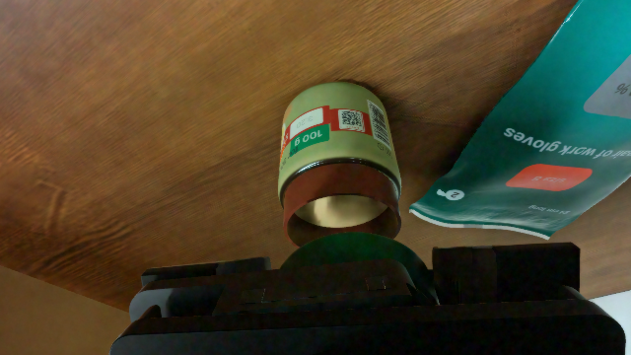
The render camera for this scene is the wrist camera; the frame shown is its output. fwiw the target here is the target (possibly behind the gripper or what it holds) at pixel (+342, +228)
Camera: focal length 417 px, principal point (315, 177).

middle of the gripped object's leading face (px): (352, 294)
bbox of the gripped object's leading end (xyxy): [274, 231, 432, 346]
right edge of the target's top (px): (402, 224)
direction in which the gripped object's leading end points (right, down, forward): [0.04, -0.50, 0.87]
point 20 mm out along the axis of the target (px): (344, 264)
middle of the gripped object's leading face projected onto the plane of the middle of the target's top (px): (346, 216)

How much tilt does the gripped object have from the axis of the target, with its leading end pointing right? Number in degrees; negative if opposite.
+1

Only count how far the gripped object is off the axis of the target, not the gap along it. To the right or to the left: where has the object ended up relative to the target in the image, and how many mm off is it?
To the right, 2.5 mm

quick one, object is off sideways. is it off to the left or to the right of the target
to the right

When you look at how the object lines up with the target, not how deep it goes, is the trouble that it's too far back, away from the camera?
No

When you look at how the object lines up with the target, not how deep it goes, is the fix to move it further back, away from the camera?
Yes

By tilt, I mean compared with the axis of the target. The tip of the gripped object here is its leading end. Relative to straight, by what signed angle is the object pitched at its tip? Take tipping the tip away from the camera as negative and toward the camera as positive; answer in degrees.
-20°

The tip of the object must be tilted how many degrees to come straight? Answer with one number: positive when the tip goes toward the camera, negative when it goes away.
+20°
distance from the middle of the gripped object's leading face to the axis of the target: 10.9 mm
